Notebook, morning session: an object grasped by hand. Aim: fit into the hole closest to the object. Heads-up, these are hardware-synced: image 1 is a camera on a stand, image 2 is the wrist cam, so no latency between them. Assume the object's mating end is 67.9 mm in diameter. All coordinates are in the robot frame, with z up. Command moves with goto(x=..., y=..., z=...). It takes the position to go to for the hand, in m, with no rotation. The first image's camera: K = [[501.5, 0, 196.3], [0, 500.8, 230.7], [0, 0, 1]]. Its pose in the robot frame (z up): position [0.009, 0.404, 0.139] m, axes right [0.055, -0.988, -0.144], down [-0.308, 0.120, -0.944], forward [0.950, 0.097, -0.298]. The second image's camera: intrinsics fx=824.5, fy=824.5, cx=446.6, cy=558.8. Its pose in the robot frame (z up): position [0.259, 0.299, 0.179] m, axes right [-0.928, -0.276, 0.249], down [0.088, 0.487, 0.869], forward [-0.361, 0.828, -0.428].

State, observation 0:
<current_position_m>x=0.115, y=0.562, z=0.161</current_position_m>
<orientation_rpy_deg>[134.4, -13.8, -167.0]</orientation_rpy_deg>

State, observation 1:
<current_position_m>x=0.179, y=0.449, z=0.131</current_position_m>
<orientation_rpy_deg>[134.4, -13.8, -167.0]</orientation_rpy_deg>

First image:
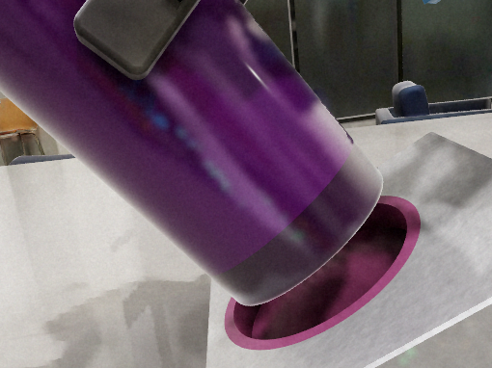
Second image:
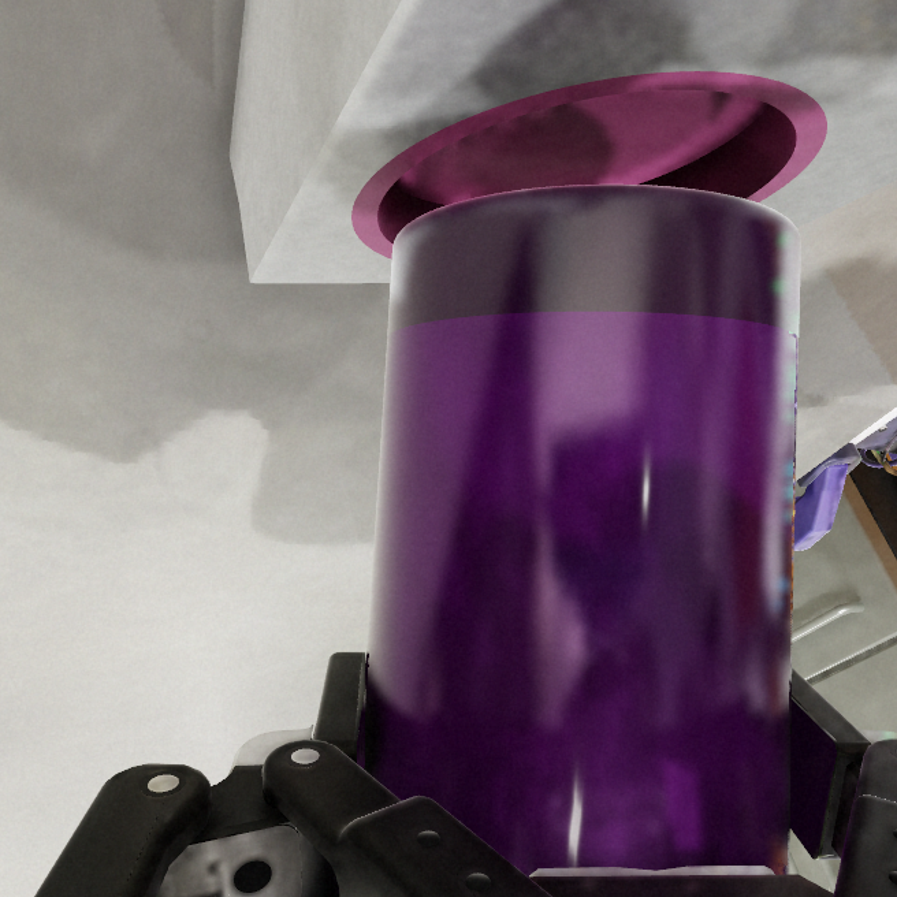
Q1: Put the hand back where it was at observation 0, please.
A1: goto(x=0.115, y=0.562, z=0.161)
